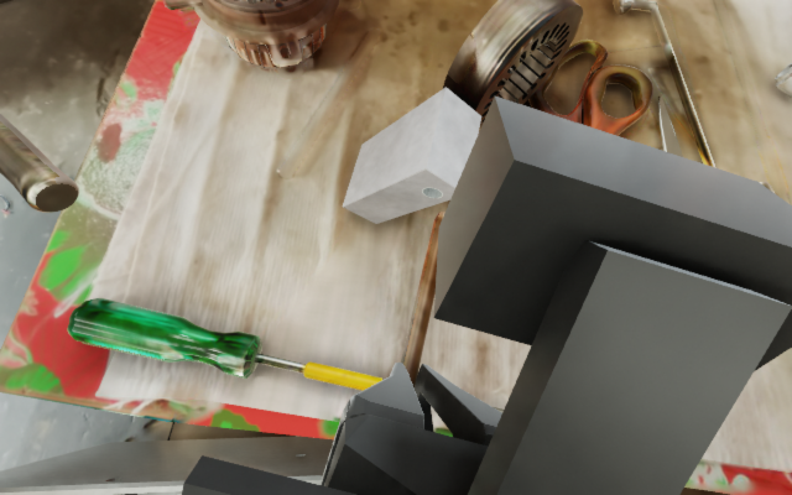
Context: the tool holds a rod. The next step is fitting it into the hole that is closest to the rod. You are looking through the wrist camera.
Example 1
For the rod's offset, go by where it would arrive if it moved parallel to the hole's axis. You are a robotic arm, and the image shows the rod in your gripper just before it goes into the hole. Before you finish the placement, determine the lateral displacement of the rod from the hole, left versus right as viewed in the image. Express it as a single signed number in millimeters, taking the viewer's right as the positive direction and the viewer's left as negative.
+8.5 mm
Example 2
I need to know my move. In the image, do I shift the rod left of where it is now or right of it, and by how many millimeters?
Left of it, 8.5 mm
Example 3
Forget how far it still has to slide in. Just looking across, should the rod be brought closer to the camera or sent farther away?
farther away
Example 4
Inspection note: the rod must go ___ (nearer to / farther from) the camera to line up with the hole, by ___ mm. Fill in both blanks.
Farther from, 2.2 mm
